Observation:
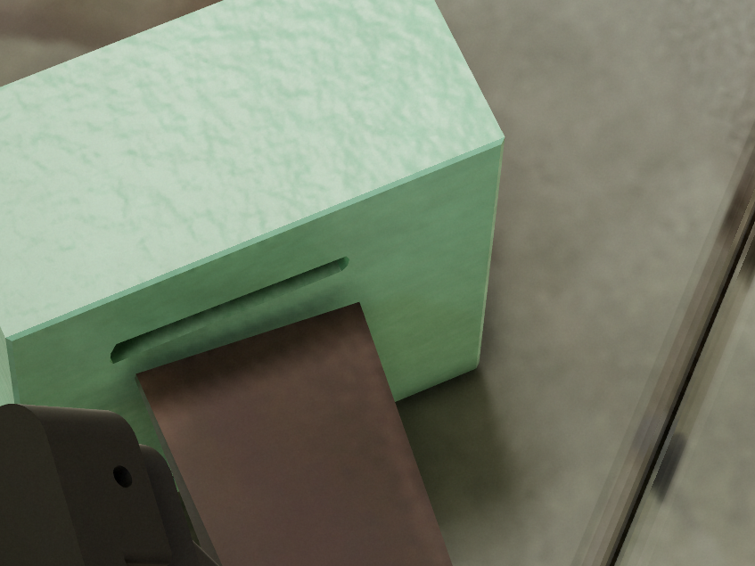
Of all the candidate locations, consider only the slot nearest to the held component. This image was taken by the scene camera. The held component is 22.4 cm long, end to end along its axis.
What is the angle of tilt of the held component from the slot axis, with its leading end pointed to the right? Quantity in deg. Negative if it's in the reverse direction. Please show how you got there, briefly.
Leading end at (247, 338)
20 mm back along its center line: (299, 478)
If it were straight, that would be at (310, 471)
The difference has a component of 12.9 px to the left
At about 7.87 px/mm, that's 12.9 / 7.87 = 1.6 mm
Its rear end leans asin(1.6 / 20) = 5° that way, so its leading end points to the right
=> 5
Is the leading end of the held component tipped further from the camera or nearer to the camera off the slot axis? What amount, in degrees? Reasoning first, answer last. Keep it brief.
If it were straight, the held component would be seen about 69° from end-on
It's seen about 72° from end-on
Its rear end leans 72 - 69 = 3° further from the camera, so its leading end points nearer to the camera
=> Nearer, 3°
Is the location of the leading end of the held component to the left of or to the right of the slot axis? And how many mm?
Right, 0.2 mm
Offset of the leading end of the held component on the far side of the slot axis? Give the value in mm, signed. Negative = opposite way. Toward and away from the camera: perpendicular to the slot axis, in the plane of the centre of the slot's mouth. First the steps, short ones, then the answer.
Leading end at (247, 338), slot at (230, 307)
Gap along the axis ≈ 2.5 mm
Pushed straight in, it lands at (239, 322)
Its miss has a component of 18.0 px further from the camera
Scale that way ≈ 2.84 px/mm
Offset = 18.0 / 2.84 = 6.3 mm
=> 6.3
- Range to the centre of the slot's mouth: 55.3 cm
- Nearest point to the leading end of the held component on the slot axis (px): (238, 323)
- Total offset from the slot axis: 6.3 mm
